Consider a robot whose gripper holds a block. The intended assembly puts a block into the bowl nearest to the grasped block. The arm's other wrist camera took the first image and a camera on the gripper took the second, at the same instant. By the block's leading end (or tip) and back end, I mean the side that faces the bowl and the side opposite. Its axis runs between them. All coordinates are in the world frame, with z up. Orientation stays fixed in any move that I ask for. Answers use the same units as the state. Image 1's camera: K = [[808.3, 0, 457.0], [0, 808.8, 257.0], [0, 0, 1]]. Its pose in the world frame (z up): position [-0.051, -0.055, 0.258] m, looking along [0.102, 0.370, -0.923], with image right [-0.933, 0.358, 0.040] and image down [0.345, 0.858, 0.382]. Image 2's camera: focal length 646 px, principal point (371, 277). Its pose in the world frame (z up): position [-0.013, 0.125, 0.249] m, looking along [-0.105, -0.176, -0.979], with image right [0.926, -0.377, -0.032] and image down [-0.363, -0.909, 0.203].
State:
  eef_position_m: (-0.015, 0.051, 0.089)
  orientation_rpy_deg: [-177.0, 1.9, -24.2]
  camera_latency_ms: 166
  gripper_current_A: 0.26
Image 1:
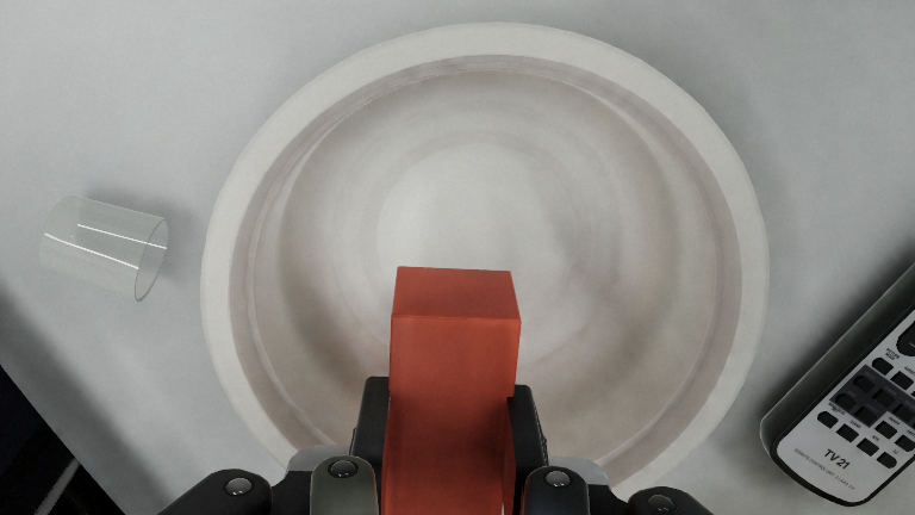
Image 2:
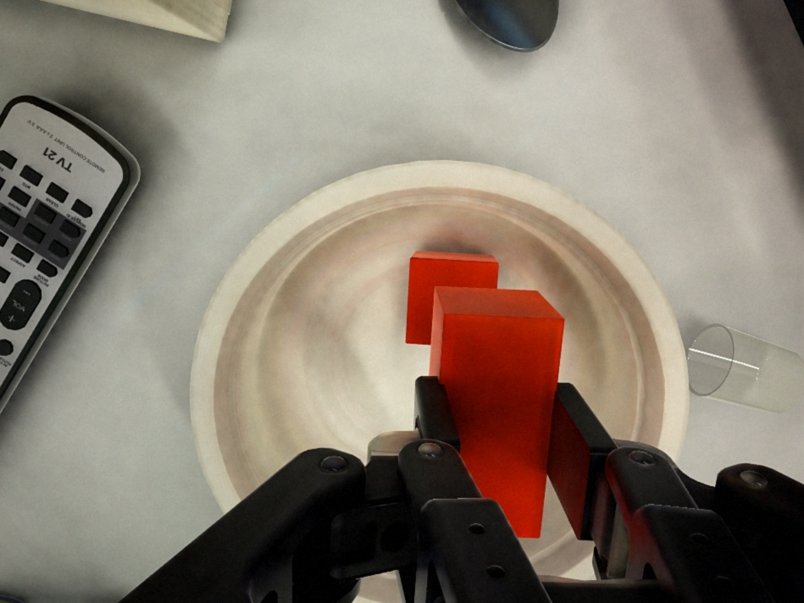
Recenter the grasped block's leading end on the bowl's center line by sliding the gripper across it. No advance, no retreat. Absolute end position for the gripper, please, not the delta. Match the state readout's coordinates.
(-0.030, 0.044, 0.089)
